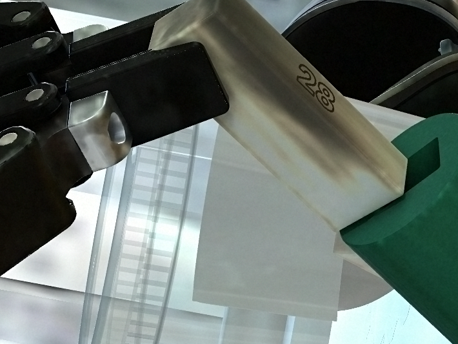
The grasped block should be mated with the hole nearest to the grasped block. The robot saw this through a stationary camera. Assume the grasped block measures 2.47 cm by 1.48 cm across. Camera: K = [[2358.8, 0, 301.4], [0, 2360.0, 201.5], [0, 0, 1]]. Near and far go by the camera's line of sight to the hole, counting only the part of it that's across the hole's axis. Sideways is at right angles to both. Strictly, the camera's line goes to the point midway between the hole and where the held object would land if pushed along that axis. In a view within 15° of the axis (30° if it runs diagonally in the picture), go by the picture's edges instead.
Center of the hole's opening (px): (402, 178)
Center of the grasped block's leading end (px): (371, 196)
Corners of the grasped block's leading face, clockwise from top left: (340, 198), (409, 158), (404, 195), (334, 234)
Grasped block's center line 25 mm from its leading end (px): (311, 138)
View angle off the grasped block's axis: 62°
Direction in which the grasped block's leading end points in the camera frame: [0.65, 0.61, 0.45]
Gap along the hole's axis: 1.8 mm
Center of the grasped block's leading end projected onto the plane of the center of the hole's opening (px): (376, 201)
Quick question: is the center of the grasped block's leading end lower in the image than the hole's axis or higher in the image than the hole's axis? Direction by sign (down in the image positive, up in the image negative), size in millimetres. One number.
9.4
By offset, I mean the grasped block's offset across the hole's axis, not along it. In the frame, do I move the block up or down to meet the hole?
up
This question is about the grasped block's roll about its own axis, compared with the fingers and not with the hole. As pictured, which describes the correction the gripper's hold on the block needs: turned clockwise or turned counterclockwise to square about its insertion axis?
It needs to be turned counterclockwise.
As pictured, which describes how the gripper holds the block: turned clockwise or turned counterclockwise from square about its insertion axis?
It's held turned clockwise from square.
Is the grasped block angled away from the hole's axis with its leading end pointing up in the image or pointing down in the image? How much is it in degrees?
0°
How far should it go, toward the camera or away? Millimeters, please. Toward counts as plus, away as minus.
+2.0 mm
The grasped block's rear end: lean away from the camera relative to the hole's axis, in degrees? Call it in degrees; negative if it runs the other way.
-3
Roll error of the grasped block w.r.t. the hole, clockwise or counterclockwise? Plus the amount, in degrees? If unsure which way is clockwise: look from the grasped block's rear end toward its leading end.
11° clockwise
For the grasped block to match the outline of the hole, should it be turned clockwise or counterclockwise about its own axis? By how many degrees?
11° counterclockwise
